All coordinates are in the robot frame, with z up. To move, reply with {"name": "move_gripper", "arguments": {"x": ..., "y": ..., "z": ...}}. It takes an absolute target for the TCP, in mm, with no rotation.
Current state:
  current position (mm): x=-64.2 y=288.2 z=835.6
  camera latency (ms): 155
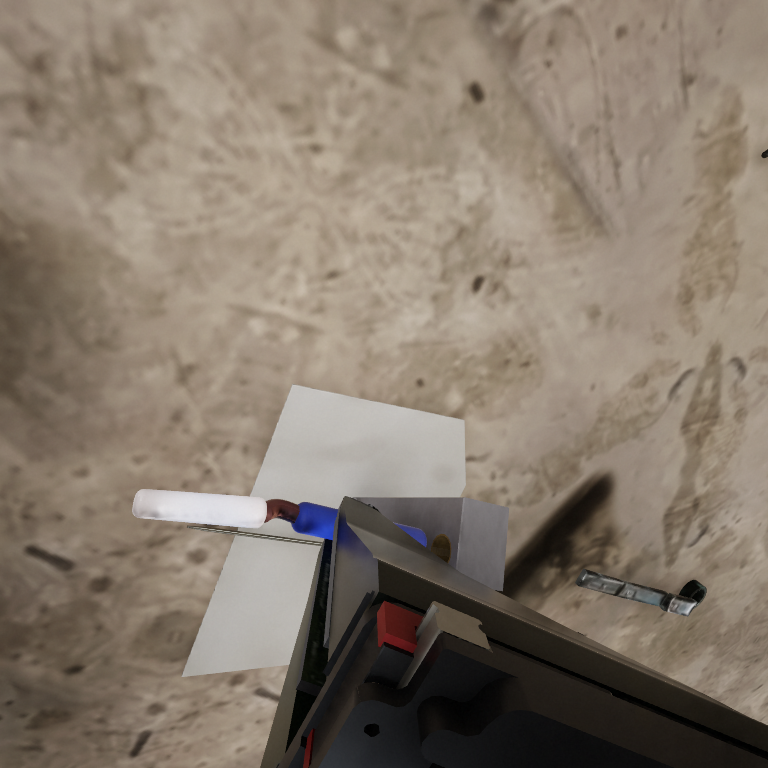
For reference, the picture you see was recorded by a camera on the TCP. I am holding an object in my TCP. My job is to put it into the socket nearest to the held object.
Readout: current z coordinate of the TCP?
835.6

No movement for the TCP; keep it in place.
{"name": "move_gripper", "arguments": {"x": -64.2, "y": 288.2, "z": 835.6}}

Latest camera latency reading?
155 ms
